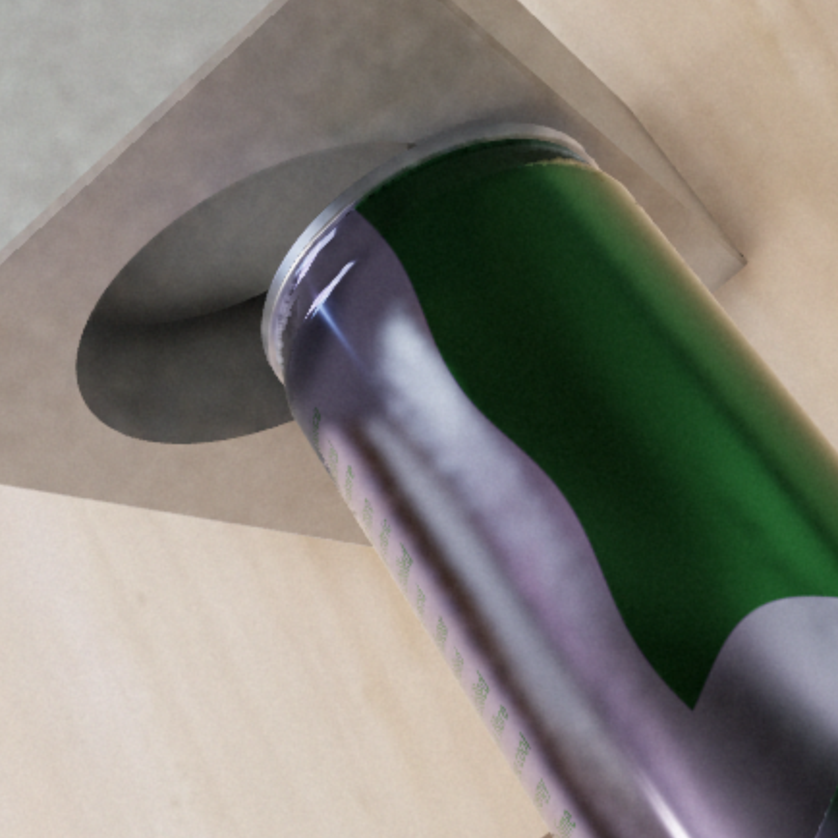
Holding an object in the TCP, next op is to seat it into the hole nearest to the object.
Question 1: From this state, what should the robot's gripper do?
Swing the object's rear end 4° away from the viewer, pivoting on its leading end. Move the object 17.8 mm to the left and 7.0 mm toward the viewer. Then push it straight in.
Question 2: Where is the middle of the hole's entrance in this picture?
[297, 303]
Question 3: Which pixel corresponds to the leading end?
[439, 269]
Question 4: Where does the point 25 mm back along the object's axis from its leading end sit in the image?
[535, 404]
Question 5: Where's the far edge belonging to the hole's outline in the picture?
[361, 386]
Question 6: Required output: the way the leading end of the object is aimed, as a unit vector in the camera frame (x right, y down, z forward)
[-0.56, -0.72, 0.40]
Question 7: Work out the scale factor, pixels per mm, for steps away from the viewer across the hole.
4.2
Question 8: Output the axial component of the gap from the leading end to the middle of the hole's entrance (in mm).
2.5 mm
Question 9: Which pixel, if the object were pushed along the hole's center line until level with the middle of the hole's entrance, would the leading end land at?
[430, 255]
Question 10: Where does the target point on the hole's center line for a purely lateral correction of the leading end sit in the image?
[307, 318]
